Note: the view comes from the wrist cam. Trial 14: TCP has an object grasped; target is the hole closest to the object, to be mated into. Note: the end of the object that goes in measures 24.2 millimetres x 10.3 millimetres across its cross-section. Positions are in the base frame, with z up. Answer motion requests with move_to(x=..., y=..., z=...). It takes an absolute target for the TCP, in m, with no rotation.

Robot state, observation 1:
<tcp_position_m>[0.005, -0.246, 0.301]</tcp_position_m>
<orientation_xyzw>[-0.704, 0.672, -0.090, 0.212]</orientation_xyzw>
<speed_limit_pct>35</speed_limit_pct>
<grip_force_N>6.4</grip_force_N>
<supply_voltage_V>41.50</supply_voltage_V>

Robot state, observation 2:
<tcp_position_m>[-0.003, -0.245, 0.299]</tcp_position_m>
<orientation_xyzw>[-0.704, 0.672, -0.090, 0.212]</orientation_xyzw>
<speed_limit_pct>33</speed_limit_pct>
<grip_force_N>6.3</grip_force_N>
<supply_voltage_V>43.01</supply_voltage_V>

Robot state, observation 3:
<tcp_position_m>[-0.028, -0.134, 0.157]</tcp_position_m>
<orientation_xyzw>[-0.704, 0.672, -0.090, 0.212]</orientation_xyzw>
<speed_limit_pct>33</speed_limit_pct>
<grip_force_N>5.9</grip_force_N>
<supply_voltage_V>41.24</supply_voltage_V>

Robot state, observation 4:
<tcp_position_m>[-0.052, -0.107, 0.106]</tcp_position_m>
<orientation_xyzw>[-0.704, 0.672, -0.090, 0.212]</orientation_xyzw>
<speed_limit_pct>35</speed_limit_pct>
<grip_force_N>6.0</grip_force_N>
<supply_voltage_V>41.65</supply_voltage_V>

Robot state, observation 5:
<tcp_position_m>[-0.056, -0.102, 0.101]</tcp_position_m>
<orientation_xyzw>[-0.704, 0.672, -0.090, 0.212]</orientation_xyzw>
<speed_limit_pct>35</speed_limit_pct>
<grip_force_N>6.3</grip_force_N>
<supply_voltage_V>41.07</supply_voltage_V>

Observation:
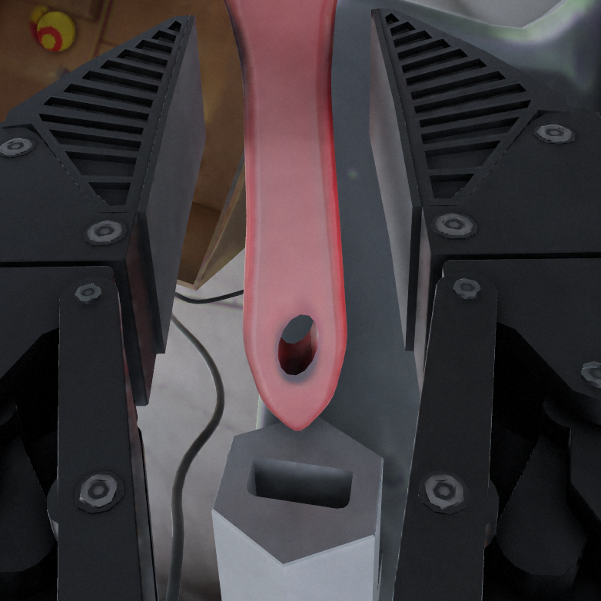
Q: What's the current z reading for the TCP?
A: 0.101 m
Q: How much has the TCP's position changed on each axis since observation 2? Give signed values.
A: [-0.053, 0.143, -0.198]
